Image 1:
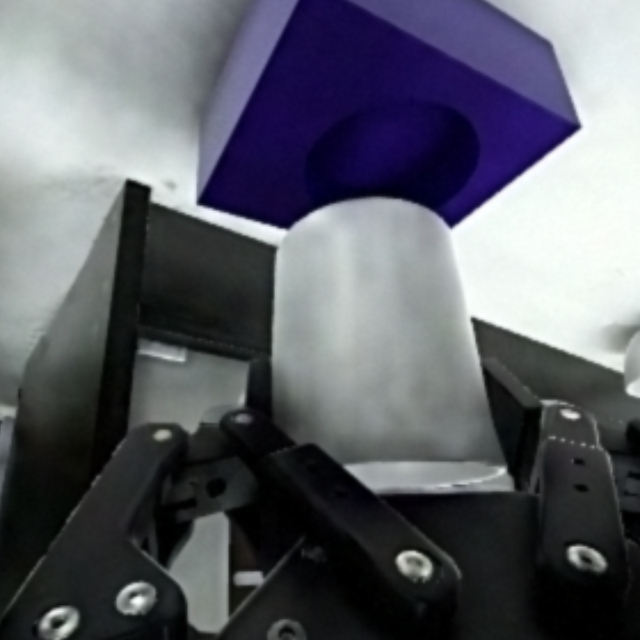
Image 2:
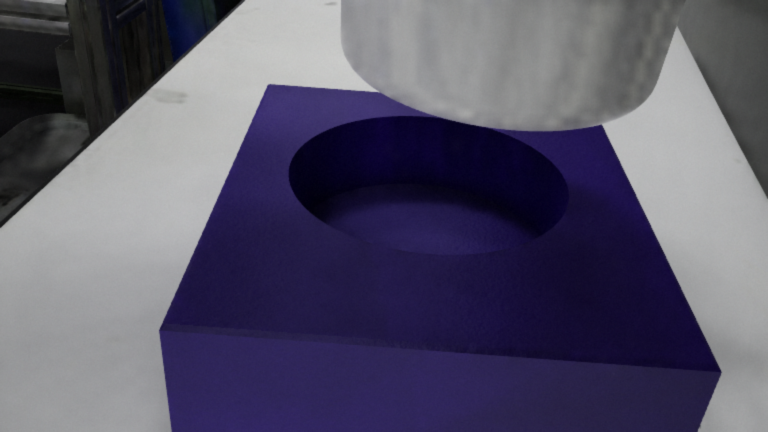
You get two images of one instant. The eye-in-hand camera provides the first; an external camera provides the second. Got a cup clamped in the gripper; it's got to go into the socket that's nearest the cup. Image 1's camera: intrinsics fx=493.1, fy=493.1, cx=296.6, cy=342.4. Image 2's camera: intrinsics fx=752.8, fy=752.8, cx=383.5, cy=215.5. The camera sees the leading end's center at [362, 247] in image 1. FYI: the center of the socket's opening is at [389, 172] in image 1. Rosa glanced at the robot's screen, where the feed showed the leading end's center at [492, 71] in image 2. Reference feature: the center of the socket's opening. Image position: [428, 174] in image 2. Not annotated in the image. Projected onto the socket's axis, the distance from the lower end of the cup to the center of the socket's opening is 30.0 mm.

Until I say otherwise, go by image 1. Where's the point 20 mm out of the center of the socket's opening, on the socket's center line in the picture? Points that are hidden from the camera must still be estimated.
[395, 215]

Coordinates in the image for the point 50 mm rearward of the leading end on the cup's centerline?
[373, 378]

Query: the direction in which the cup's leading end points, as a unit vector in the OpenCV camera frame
[-0.02, -0.92, 0.38]

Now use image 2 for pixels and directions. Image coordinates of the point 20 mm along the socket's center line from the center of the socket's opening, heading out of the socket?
[437, 96]

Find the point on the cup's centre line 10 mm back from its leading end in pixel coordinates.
[501, 24]

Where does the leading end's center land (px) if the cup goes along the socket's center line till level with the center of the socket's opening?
[474, 196]

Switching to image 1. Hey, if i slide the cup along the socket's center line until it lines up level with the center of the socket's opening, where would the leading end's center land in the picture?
[355, 183]

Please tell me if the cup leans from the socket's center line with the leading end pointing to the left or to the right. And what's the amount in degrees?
Right, 1.1°

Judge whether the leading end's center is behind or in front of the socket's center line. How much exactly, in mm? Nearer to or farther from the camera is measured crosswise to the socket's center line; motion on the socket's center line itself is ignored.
Behind, 2.2 mm

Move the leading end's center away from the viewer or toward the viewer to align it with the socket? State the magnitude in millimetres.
Toward, 2.2 mm

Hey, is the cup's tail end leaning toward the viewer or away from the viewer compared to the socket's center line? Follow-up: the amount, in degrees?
Away, 0.7°

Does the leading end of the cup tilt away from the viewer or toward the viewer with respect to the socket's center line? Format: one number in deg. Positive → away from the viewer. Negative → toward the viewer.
-0.7

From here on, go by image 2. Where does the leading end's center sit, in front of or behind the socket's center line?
In front

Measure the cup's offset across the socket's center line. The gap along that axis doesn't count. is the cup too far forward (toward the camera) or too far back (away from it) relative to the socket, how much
too far forward, 7.6 mm
